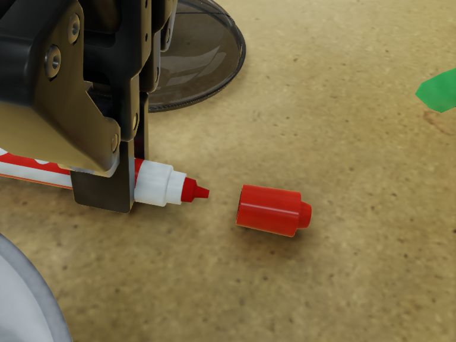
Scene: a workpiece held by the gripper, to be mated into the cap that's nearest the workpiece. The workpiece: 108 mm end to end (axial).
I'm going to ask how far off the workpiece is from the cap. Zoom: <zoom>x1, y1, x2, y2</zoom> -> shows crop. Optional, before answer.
<zoom>90, 120, 260, 290</zoom>
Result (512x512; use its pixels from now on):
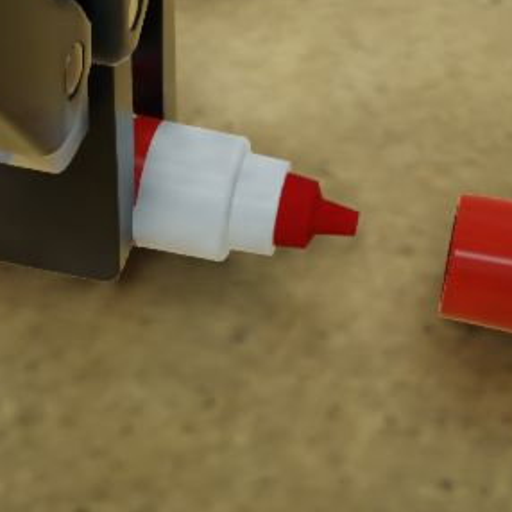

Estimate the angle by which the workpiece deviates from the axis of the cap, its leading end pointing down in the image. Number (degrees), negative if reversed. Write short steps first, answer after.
Leading end at (357, 224)
20 mm back along its center line: (205, 193)
If it were straight, that would be at (205, 196)
The difference has a component of 2.9 px up in the image
At about 7.74 px/mm, that's 2.9 / 7.74 = 0.4 mm
Its back end leans asin(0.4 / 20) = 1° that way, so its leading end points down in the image
Answer: 1

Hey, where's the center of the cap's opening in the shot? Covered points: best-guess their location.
(449, 254)

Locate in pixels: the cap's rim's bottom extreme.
(440, 304)

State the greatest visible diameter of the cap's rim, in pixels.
102 px

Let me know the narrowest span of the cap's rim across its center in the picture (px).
3 px

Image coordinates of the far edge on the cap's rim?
(448, 253)

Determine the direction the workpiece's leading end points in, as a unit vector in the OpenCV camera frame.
[0.98, 0.19, 0.00]

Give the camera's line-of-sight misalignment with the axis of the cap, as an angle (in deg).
88 degrees

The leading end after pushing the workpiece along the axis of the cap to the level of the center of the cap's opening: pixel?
(452, 241)

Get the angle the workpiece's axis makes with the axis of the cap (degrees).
1 degree
